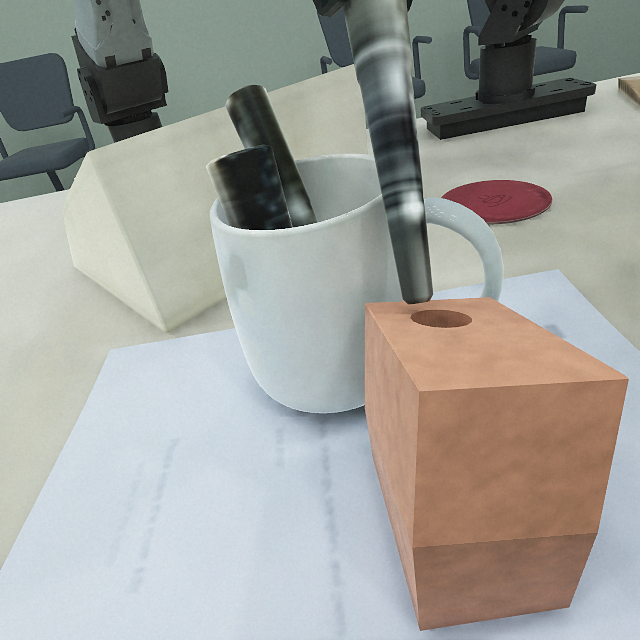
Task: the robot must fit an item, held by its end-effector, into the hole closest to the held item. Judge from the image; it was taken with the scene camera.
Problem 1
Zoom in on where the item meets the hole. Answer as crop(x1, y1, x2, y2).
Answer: crop(300, 120, 550, 370)
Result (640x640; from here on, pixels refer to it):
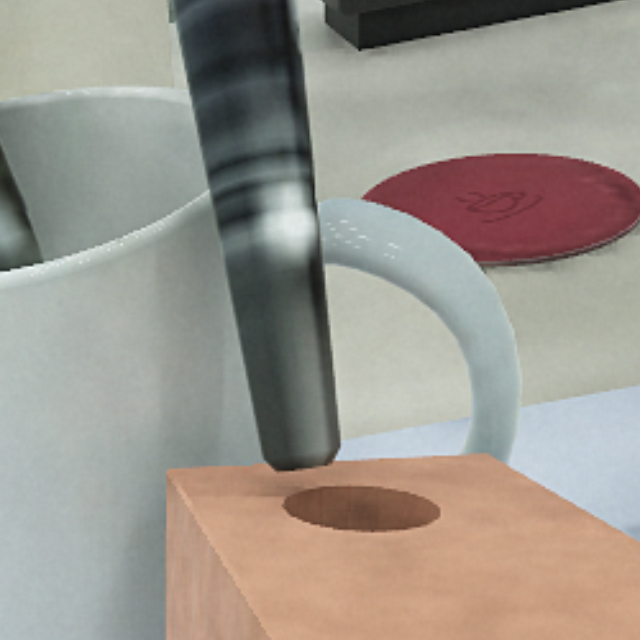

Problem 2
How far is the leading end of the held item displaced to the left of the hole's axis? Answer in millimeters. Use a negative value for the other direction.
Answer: 7.1

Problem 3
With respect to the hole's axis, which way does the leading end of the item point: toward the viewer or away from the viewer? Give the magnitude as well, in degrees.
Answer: toward, 13°

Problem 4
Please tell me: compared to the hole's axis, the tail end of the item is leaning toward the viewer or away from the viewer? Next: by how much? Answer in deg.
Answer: away, 13°

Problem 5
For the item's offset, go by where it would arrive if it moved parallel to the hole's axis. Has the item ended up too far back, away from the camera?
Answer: Yes

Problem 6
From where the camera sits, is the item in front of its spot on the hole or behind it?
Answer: behind

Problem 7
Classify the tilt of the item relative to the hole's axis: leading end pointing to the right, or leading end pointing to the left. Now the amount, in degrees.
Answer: right, 11°

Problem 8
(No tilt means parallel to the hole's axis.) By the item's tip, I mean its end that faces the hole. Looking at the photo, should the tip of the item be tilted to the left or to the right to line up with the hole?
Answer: To the left.

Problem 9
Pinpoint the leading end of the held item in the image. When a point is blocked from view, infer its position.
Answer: (304, 468)

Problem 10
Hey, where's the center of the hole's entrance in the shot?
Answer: (360, 507)

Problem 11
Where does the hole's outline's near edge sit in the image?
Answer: (361, 531)

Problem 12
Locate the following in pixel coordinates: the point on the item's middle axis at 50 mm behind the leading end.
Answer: (245, 73)

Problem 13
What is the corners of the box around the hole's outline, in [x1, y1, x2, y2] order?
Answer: [281, 485, 440, 532]

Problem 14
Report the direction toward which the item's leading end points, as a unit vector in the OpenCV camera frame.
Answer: [0.16, 0.99, 0.05]

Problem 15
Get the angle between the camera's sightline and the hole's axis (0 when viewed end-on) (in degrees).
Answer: 73°

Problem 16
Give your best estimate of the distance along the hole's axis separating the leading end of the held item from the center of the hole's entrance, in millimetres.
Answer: 3.9 mm

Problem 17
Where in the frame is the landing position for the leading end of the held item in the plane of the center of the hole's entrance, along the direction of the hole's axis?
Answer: (302, 497)
